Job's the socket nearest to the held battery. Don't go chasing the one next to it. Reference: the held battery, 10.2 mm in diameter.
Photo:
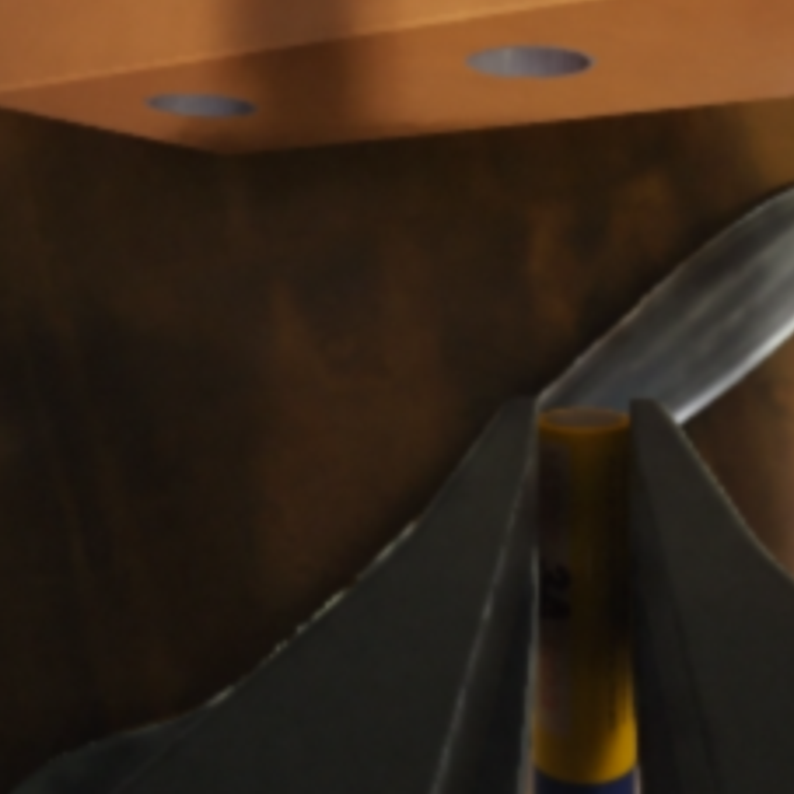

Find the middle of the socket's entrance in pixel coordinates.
(530, 62)

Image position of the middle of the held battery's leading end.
(583, 417)

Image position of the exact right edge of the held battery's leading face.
(634, 417)

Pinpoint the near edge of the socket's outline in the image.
(529, 47)

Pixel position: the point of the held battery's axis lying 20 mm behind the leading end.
(583, 620)

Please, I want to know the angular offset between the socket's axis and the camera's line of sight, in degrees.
76

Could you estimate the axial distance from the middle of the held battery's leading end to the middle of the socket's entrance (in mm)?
35.0

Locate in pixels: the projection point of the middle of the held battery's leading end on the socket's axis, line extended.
(528, 420)

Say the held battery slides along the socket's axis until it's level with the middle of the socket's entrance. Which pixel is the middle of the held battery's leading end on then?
(582, 75)

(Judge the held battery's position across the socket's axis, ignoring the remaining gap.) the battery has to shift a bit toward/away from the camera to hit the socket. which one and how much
toward, 5.3 mm

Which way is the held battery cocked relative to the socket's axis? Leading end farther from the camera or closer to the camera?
Closer
